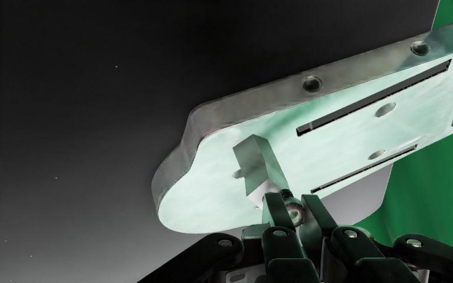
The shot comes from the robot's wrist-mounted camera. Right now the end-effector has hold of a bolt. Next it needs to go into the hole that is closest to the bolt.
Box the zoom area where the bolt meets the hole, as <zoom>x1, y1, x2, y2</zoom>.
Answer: <zoom>240, 150, 340, 250</zoom>
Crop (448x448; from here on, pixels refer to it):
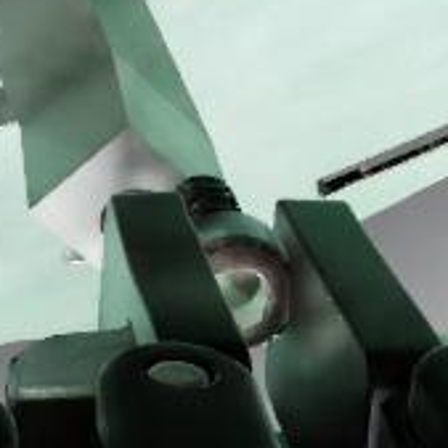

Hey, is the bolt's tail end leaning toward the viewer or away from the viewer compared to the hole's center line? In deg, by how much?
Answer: 10 degrees toward
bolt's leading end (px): [202, 207]
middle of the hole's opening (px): [137, 220]
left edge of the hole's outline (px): [100, 229]
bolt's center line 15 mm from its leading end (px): [223, 261]
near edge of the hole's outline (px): [128, 189]
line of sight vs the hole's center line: 32 degrees
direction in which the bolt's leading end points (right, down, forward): [0.02, -0.22, 0.98]
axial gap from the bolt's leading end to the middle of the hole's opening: 0.001 m
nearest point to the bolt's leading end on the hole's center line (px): [137, 224]
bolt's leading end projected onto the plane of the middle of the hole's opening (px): [201, 203]
